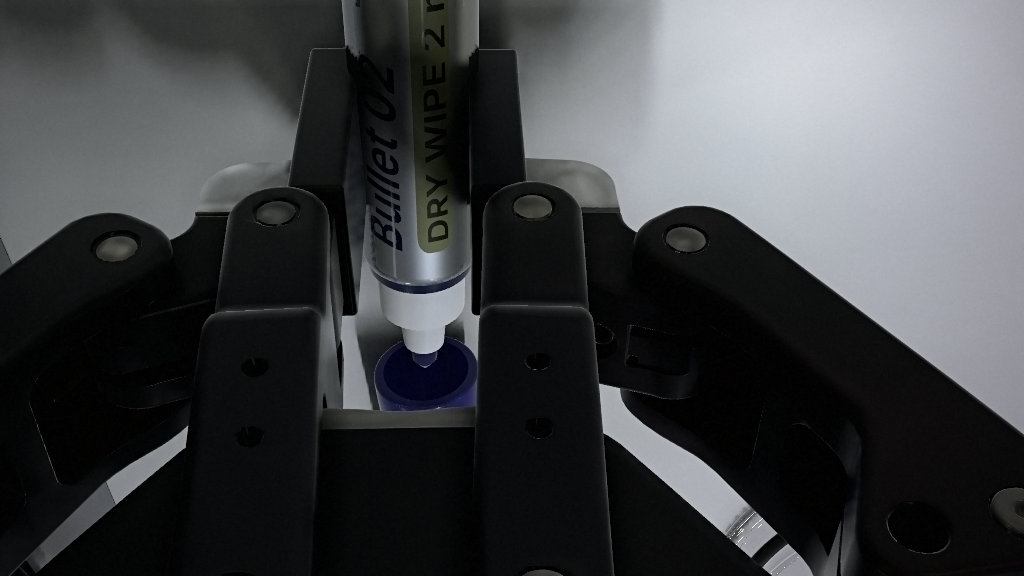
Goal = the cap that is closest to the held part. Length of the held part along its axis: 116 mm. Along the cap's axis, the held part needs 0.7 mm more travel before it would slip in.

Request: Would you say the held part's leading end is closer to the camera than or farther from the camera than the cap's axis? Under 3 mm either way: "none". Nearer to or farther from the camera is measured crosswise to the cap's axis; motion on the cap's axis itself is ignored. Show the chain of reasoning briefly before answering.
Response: Leading end at [425, 368], cap at [425, 369]
Gap along the axis ≈ 0.7 mm
Pushed straight in, it lands at [425, 371]
Its miss has a component of 1.7 px closer to the camera
Scale that way ≈ 3.93 px/mm
Offset = 1.7 / 3.93 = 0.4 mm
So: none
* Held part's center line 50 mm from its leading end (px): [416, 134]
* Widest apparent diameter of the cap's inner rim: 86 px
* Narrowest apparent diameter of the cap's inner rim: 60 px
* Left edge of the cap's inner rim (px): [383, 375]
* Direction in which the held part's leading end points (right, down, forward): [-0.02, 0.75, 0.66]
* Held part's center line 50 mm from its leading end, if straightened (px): [392, 136]
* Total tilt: 4°
